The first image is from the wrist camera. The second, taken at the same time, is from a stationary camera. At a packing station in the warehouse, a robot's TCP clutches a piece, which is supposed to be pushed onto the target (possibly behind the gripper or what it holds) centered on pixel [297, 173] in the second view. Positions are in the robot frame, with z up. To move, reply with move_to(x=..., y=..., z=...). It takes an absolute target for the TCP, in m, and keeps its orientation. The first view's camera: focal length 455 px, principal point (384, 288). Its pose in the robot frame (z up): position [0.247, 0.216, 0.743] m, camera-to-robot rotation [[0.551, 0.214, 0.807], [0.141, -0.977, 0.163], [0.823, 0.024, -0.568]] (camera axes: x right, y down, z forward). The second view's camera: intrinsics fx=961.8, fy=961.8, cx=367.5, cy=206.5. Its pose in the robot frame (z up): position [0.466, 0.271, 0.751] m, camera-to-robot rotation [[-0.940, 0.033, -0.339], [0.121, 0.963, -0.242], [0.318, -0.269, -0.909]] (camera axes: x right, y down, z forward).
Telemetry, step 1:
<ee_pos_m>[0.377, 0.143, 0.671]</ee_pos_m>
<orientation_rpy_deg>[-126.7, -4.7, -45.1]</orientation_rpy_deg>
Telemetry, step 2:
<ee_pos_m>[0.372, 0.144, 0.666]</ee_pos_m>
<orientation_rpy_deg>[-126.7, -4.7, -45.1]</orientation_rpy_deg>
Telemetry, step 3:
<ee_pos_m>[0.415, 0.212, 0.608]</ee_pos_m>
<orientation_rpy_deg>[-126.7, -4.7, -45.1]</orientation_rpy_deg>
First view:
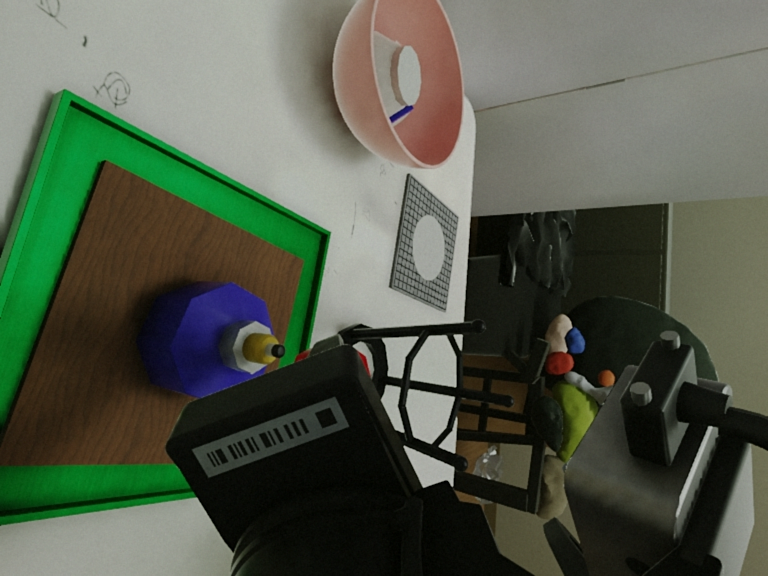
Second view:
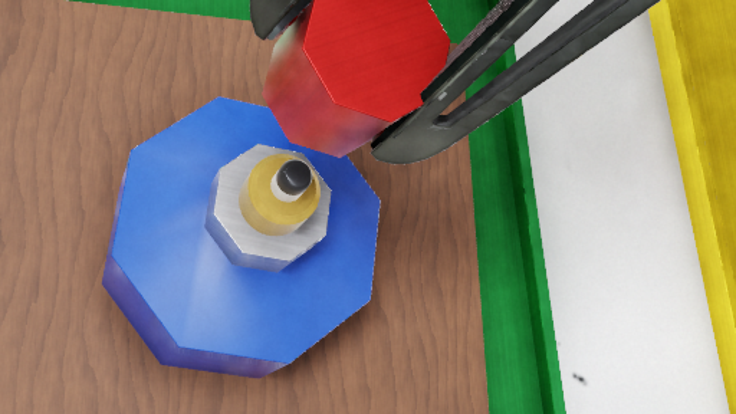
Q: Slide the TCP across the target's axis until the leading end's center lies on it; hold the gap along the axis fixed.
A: move_to(x=0.416, y=0.221, z=0.608)
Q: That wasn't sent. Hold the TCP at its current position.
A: move_to(x=0.415, y=0.212, z=0.608)
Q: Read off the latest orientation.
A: [-126.7, -4.7, -45.1]
